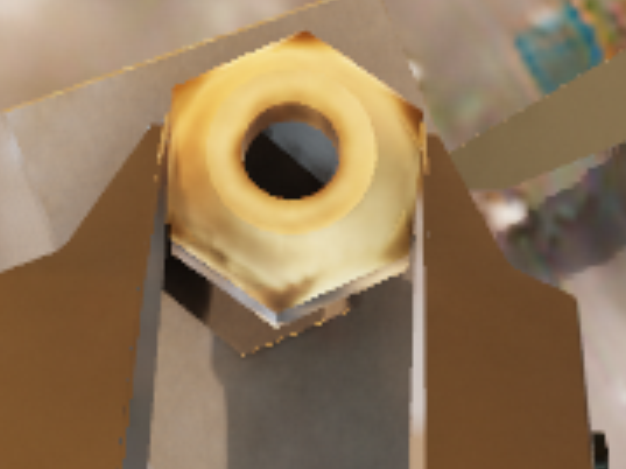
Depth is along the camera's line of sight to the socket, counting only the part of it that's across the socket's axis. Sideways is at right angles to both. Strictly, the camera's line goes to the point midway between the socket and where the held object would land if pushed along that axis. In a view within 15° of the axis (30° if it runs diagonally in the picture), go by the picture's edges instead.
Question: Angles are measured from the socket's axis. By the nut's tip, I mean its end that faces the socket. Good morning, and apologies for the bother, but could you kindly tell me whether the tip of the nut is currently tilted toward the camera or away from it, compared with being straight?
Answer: Away

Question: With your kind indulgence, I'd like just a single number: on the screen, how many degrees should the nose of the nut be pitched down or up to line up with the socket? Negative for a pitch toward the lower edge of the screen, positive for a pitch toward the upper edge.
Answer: +10°
